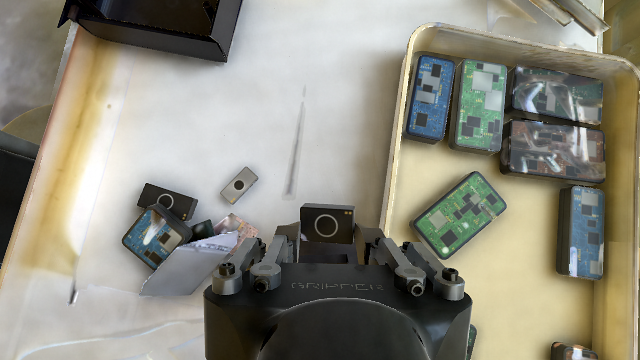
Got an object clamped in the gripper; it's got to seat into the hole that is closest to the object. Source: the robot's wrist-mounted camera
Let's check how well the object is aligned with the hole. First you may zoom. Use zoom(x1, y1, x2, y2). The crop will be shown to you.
zoom(280, 160, 420, 300)
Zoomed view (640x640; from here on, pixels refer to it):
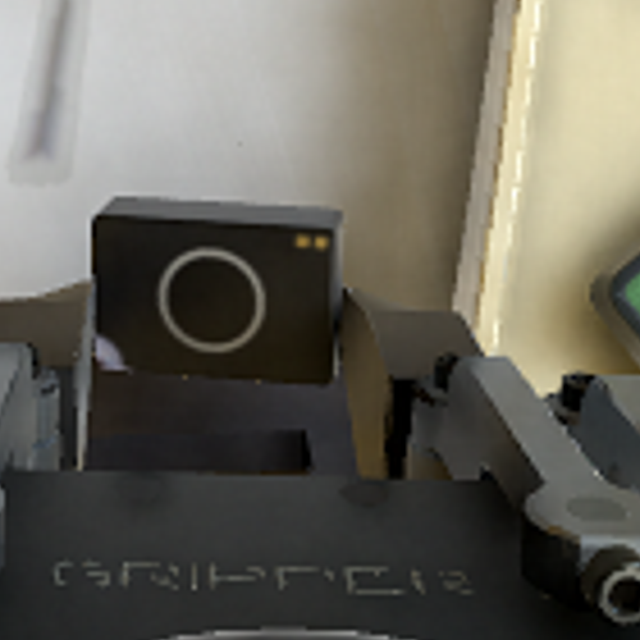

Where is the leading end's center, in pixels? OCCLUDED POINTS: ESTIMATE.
(217, 365)

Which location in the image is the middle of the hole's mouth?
(185, 453)

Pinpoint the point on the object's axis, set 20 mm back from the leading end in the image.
(218, 236)

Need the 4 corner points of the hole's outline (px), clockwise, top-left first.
(62, 438), (306, 430), (313, 469), (58, 477)

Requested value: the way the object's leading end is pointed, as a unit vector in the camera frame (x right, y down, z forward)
[0.00, 0.98, 0.20]

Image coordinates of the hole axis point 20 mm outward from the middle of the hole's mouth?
(181, 328)

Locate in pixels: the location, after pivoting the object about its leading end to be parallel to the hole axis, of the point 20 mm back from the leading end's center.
(215, 240)

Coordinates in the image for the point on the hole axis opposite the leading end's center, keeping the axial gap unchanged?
(183, 386)

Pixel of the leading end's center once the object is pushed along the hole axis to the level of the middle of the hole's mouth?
(219, 431)

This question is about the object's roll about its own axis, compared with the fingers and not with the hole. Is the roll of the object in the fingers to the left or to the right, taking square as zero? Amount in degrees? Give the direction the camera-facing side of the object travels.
Left, 13°

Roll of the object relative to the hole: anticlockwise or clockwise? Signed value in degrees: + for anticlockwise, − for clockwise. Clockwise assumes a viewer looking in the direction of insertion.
-13

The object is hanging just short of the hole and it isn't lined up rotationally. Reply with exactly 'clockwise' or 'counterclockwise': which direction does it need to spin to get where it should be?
counterclockwise

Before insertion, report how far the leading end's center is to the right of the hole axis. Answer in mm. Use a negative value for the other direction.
5

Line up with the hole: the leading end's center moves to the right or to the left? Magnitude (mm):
Left, 5 mm

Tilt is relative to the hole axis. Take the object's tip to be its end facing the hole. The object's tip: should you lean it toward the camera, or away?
away

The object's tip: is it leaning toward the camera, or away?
toward

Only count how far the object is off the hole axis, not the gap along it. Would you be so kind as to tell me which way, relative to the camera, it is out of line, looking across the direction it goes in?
Away from the camera

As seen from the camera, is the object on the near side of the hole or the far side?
far
